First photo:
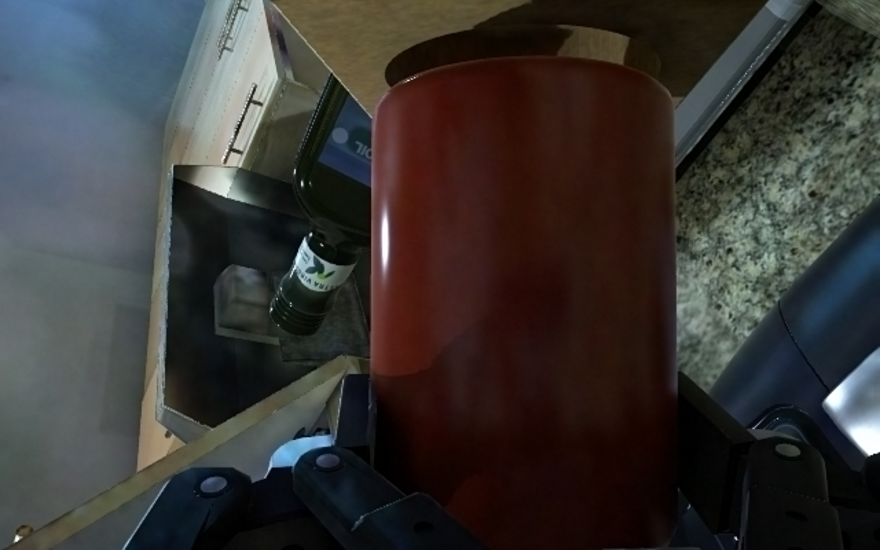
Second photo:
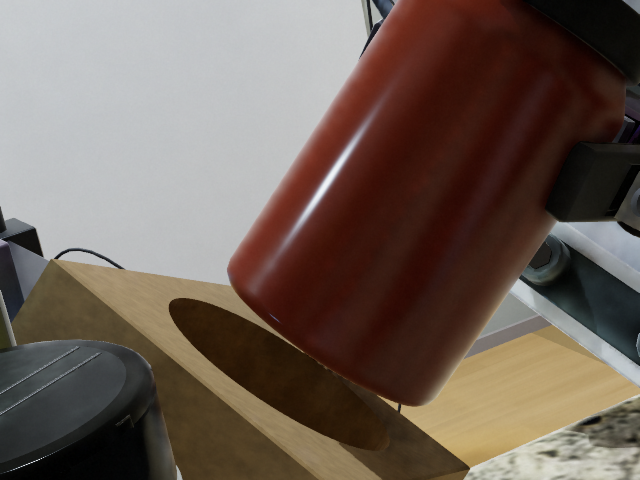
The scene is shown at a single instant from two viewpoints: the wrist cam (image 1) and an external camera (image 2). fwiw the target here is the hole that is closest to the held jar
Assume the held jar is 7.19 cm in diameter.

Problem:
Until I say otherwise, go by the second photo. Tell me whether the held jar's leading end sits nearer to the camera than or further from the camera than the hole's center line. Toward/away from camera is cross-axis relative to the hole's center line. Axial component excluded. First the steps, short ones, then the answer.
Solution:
The second photo: leading end at (324, 339), hole at (280, 371)
The first photo: leading end at (519, 103), hole at (519, 79)
Let g be the gap along the axis, d the offset away from the second photo's camera, and s the offset to the right in the second photo
s ≈ 5.7 mm
In the second photo it looks 14.7 mm out along the axis: 0.97 g + 0.24 d = 14.7
In the first photo it looks 5.8 mm out along the axis: 0.95 g - 0.29 d - 0.11 s = 5.8
Solving: g = 11.4 mm, d = 15.2 mm
So: Further
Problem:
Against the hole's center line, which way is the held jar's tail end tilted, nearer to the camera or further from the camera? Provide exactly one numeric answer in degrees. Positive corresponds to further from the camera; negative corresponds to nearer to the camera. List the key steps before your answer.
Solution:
If it were straight, the held jar would be seen about 79° from end-on
It's seen about 79° from end-on
Its tail end leans 79 - 79 = 0°
So: 0
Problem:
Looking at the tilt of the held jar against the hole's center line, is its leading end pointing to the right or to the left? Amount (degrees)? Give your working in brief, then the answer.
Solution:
Leading end at (324, 339)
50 mm back along its center line: (420, 196)
If it were straight, that would be at (419, 196)
The difference has a component of 1.3 px to the right
At about 3.5 px/mm, that's 1.3 / 3.5 = 0.4 mm
Its tail end leans asin(0.4 / 50) = 0° that way
So: 0 degrees
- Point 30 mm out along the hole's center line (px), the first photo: (518, 189)
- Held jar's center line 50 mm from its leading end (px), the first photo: (519, 306)
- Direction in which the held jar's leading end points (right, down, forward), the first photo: [0.00, -1.00, 0.03]
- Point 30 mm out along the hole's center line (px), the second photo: (338, 282)
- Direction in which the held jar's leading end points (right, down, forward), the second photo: [-0.55, 0.83, 0.13]
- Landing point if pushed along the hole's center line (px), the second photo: (303, 371)
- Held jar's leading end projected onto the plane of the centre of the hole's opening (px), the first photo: (519, 57)
